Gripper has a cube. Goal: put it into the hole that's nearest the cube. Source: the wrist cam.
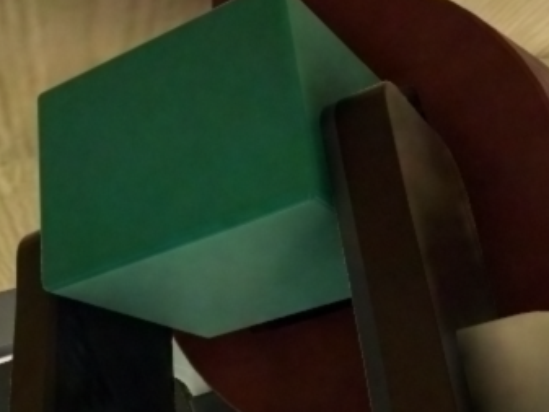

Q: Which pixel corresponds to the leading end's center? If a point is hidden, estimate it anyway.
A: (301, 220)
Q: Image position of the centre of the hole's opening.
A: (328, 215)
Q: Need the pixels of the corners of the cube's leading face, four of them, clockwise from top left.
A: (189, 177), (399, 94), (439, 274), (206, 341)
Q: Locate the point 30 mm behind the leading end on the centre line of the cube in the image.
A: (165, 143)
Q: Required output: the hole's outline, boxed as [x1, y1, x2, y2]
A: [205, 81, 474, 336]
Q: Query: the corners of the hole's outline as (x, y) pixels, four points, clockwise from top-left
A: (205, 169), (413, 81), (474, 270), (251, 336)
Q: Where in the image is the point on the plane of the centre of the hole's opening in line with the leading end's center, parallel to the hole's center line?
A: (329, 220)
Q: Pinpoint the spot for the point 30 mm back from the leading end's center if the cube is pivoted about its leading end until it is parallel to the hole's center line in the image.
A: (168, 220)
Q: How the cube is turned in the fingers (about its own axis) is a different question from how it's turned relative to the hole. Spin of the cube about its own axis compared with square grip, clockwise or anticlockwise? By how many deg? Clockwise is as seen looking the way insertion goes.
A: Clockwise, 0.8°
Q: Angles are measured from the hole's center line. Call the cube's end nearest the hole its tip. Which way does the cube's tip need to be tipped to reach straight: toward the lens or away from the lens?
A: Away from the lens, by 2.3°.
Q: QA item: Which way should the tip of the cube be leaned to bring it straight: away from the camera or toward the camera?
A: The tip should be leaned 2.3° away from the camera.
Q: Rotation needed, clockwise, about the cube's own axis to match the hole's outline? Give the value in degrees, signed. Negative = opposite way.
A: -0.4
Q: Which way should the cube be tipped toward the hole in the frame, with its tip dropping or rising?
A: rising
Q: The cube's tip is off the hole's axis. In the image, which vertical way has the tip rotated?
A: Down
